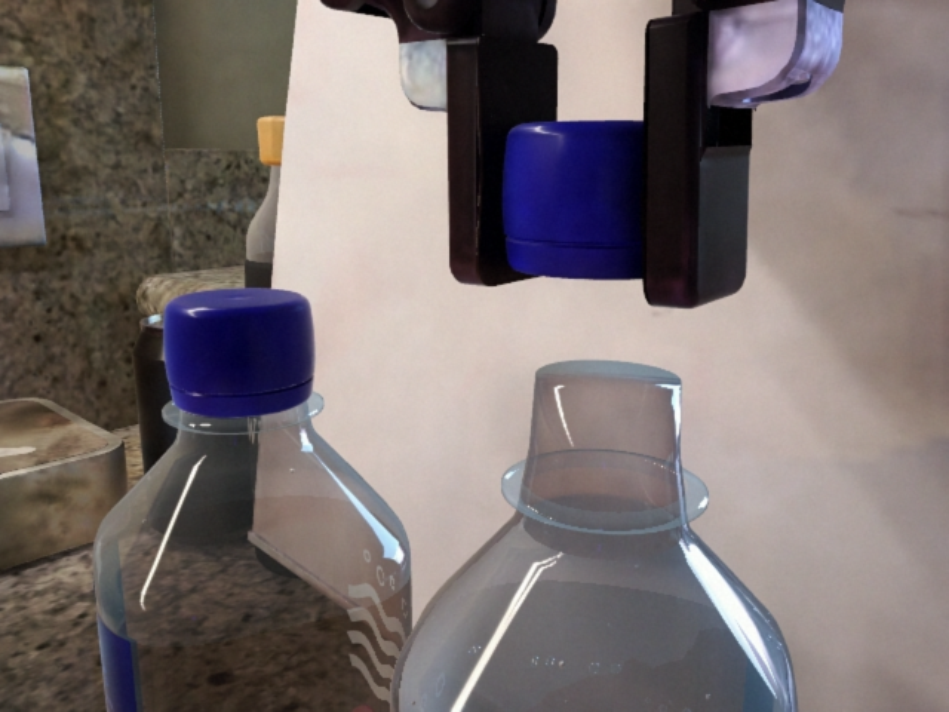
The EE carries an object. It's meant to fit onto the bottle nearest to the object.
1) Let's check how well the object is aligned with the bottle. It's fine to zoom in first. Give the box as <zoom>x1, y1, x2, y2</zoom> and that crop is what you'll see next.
<zoom>430, 60, 880, 510</zoom>
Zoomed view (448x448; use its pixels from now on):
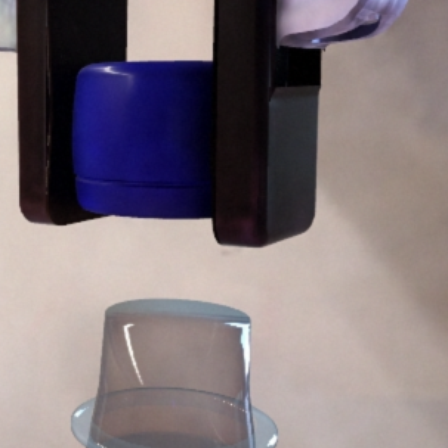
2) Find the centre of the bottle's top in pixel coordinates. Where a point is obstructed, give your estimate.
(176, 314)
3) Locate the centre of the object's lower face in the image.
(168, 207)
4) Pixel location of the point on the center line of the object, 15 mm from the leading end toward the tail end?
(171, 109)
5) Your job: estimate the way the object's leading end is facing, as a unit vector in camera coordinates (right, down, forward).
[0.00, 0.97, 0.23]
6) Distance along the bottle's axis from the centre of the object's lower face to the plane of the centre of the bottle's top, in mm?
16.7 mm
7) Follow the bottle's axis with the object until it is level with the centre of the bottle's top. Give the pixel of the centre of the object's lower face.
(164, 310)
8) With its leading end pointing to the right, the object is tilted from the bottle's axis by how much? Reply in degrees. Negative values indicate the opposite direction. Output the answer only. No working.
+0.5
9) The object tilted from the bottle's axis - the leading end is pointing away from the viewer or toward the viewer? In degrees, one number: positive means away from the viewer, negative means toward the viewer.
-0.2
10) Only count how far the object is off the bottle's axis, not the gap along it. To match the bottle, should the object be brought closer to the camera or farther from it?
Closer
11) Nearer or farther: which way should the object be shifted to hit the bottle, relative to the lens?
Nearer
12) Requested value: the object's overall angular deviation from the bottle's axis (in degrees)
0.5°
